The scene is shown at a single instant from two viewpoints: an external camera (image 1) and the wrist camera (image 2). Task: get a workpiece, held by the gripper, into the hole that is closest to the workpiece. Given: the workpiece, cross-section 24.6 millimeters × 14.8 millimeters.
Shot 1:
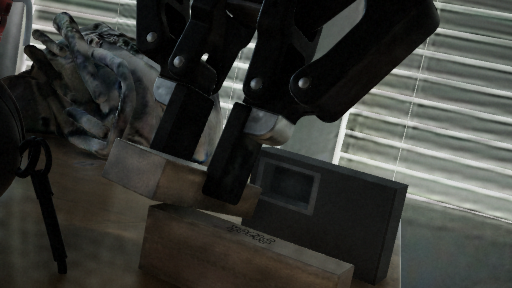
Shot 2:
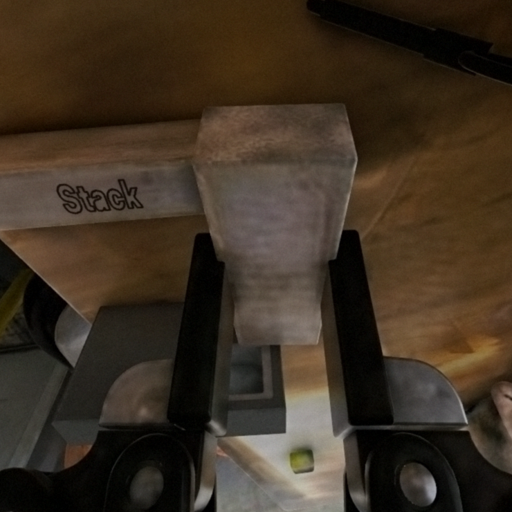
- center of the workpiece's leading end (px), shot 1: (234, 194)
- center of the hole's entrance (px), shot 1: (285, 185)
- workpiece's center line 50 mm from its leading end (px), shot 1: (173, 178)
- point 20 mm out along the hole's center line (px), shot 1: (264, 189)
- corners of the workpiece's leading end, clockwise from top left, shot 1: (219, 170), (263, 188), (251, 219), (207, 200)
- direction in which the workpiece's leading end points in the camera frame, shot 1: [0.43, 0.20, 0.88]
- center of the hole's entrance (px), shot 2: (222, 370)
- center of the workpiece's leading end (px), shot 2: (277, 322)
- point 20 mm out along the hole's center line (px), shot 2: (215, 332)
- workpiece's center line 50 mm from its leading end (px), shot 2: (275, 227)
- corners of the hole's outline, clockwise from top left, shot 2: (186, 350), (261, 346), (263, 393), (179, 398)
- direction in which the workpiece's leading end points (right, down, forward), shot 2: [0.04, 0.65, 0.76]
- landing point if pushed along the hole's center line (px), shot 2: (278, 343)
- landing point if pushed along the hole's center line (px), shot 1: (248, 192)
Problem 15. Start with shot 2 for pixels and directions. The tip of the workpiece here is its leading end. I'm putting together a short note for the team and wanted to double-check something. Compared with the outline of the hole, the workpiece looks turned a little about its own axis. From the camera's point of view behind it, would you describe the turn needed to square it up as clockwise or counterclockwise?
Counterclockwise
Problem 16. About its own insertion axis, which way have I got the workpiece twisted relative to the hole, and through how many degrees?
Clockwise, through 4 degrees.
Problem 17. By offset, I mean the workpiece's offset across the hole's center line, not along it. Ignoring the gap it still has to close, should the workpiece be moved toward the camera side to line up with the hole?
Yes
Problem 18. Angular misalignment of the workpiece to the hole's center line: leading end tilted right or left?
right
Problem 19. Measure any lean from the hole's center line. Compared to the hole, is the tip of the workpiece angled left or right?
Right.
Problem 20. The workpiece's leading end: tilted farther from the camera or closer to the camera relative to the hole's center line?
farther
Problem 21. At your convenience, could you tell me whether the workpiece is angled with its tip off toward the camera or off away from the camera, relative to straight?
Away
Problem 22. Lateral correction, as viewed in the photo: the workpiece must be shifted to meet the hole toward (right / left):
Left
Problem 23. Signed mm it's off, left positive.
-19.2 mm
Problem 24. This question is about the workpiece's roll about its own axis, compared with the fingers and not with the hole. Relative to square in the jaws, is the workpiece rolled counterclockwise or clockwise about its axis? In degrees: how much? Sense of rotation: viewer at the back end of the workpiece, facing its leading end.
0°
